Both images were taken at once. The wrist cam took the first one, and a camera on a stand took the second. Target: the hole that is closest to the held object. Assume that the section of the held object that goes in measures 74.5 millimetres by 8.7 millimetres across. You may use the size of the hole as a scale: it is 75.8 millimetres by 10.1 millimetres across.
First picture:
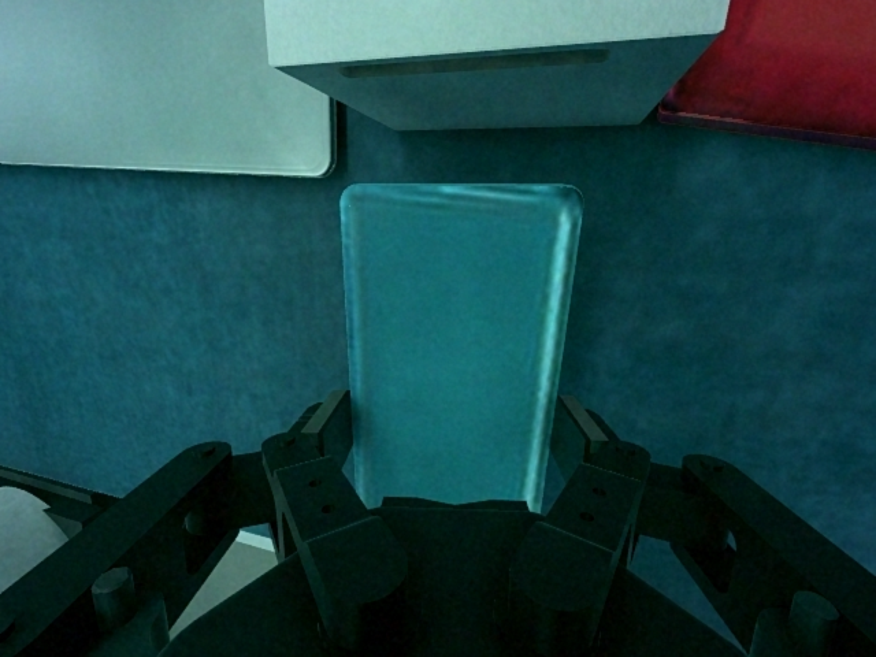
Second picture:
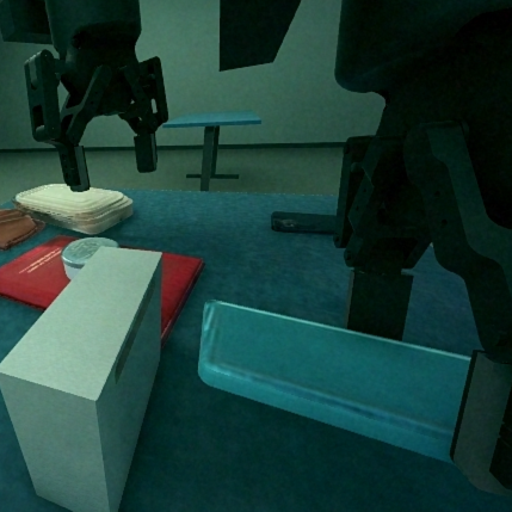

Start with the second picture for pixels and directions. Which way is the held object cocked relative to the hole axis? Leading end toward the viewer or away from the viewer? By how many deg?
toward, 4°
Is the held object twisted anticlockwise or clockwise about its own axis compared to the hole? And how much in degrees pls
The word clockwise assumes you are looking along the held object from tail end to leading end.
clockwise, 15°
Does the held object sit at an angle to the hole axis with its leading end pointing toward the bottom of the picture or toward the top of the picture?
up
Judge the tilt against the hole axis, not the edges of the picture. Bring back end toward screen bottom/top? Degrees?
Toward screen top, 3°
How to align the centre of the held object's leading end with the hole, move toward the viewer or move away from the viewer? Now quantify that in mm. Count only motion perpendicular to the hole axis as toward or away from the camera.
toward, 0.2 mm
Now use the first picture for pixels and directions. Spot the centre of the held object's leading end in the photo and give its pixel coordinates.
(458, 182)
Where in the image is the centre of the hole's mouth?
(462, 65)
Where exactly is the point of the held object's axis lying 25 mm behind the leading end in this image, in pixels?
(457, 265)
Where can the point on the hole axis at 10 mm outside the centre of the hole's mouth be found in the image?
(460, 105)
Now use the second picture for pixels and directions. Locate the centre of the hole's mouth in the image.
(139, 319)
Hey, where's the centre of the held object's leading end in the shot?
(200, 331)
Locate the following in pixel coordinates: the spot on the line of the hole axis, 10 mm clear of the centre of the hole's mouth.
(158, 323)
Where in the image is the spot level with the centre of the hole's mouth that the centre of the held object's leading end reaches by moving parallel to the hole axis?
(139, 319)
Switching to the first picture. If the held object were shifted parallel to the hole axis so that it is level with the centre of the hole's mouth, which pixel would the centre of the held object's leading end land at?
(463, 65)
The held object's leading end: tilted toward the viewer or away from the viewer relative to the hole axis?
toward
